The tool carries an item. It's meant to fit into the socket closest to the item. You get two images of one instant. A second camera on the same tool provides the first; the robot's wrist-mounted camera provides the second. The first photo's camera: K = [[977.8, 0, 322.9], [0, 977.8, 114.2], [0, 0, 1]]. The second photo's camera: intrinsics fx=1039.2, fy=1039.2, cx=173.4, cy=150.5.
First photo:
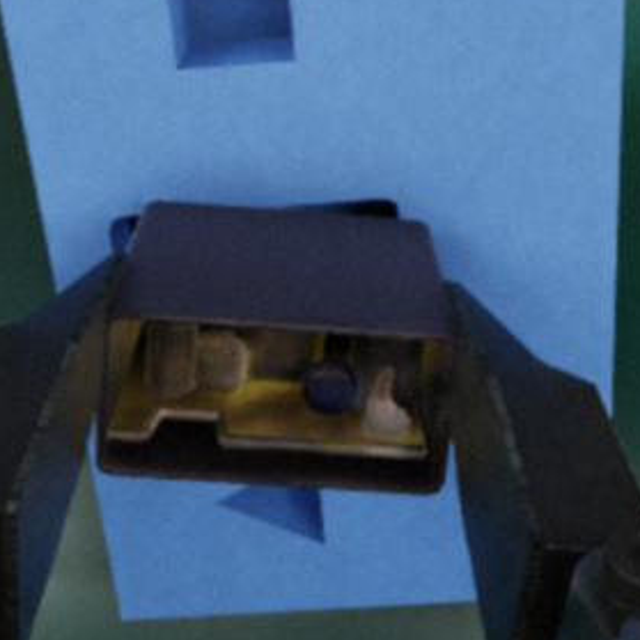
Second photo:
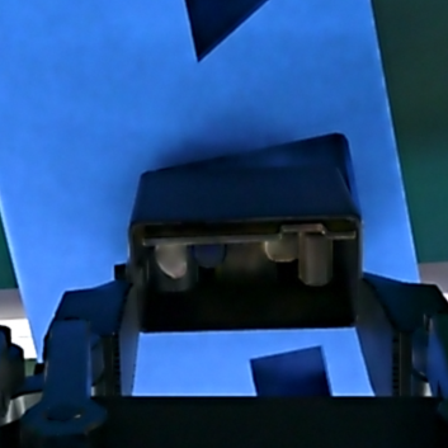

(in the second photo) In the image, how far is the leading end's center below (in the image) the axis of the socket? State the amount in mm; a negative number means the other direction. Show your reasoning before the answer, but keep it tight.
Leading end at (240, 216), socket at (255, 204)
Gap along the axis ≈ 2.7 mm
Pushed straight in, it lands at (239, 214)
Its miss has a component of 9.6 px down in the image
Scale that way ≈ 3.87 px/mm
Offset = 9.6 / 3.87 = 2.5 mm
Answer: 2.5
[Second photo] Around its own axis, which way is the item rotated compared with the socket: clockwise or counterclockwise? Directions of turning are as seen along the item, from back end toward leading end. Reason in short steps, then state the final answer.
Across its leading end, its midline runs from (141, 219) to (340, 213)
Matched to the socket, that would run from (143, 235) to (339, 197)
So it's rolled about 10° clockwise
Answer: Clockwise
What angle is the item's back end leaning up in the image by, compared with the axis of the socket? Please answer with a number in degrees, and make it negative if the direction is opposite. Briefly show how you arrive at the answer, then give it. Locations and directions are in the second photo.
Leading end at (240, 216)
30 mm back along its center line: (244, 258)
If it were straight, that would be at (246, 250)
The difference has a component of 8.3 px down in the image
At about 4.36 px/mm, that's 8.3 / 4.36 = 1.9 mm
Its back end leans asin(1.9 / 30) = 4° that way, so its leading end points up in the image
Answer: -4
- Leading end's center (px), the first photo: (282, 275)
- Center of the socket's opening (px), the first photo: (260, 277)
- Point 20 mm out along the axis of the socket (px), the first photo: (252, 341)
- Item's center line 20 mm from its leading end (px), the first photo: (280, 333)
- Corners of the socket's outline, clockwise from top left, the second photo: (144, 172), (346, 130), (365, 236), (167, 276)
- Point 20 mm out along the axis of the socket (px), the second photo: (260, 225)
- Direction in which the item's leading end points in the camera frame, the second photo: [0.03, -0.25, 0.97]
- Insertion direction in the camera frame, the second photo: [0.02, -0.19, 0.98]
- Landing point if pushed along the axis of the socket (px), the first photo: (283, 268)
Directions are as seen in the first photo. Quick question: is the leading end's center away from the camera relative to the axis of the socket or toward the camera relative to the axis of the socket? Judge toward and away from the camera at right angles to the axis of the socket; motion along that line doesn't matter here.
Toward
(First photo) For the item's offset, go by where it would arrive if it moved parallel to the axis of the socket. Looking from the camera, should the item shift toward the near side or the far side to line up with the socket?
Far side
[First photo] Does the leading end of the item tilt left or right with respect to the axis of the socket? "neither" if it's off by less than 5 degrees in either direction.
neither
